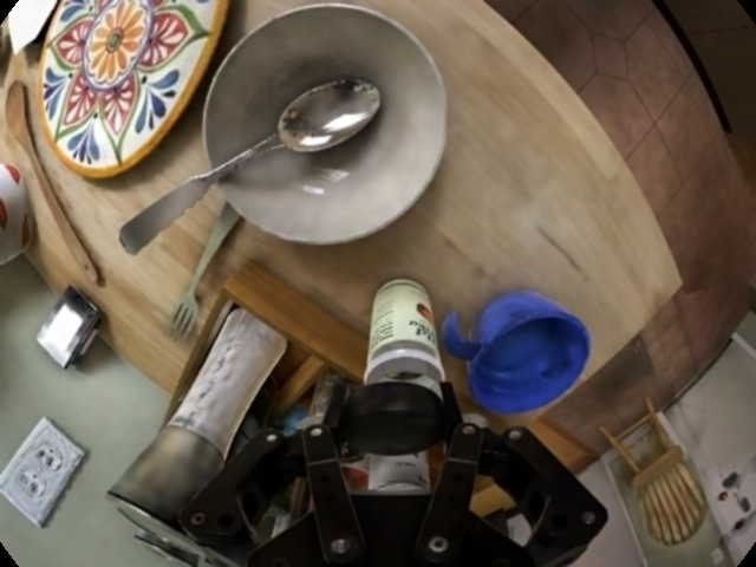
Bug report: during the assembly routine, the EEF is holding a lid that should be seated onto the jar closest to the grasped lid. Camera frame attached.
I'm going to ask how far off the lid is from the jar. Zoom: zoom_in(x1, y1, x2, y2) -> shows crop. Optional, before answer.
zoom_in(310, 310, 480, 480)
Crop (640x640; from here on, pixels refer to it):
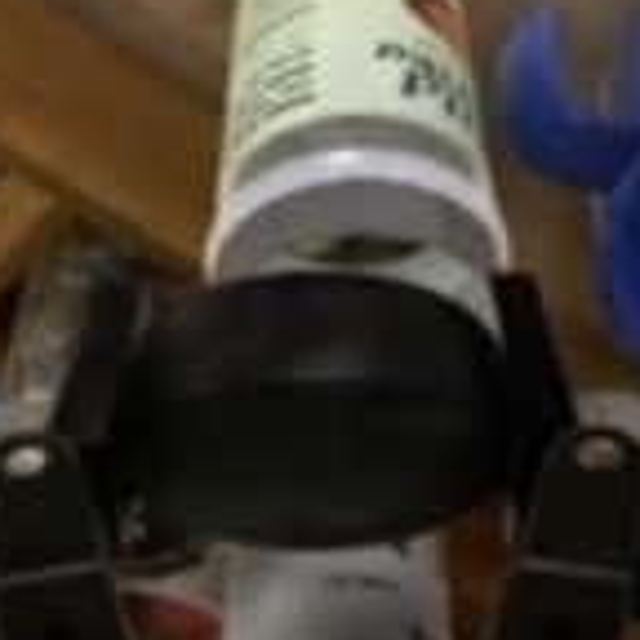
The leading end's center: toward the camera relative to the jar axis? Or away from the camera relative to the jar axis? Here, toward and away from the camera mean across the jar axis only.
toward
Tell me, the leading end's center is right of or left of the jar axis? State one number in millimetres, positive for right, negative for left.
-6
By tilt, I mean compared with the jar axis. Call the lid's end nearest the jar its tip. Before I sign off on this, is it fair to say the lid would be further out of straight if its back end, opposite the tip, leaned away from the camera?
Yes
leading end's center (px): (314, 379)
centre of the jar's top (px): (359, 338)
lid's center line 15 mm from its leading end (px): (314, 475)
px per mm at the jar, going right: 6.8
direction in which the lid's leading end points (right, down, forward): [0.03, -0.58, 0.81]
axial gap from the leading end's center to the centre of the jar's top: 13 mm
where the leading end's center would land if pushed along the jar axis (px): (314, 309)
